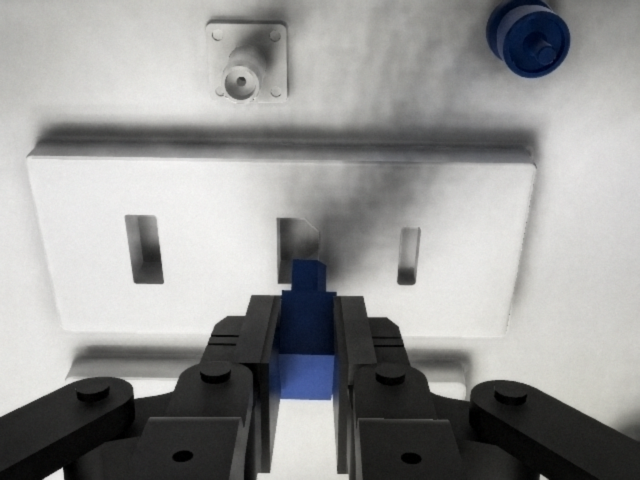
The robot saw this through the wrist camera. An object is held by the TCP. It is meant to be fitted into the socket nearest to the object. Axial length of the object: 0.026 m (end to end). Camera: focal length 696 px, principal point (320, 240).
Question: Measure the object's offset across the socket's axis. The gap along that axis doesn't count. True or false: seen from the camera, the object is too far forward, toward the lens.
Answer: False
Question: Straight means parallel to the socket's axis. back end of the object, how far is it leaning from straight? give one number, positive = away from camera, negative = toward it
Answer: +21°
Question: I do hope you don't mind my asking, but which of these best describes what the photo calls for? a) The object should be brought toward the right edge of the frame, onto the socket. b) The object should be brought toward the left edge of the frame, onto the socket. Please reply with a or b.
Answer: b
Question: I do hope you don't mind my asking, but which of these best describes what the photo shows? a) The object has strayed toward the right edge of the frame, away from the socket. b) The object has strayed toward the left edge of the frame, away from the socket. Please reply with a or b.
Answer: a
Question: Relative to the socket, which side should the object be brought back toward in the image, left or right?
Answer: Left
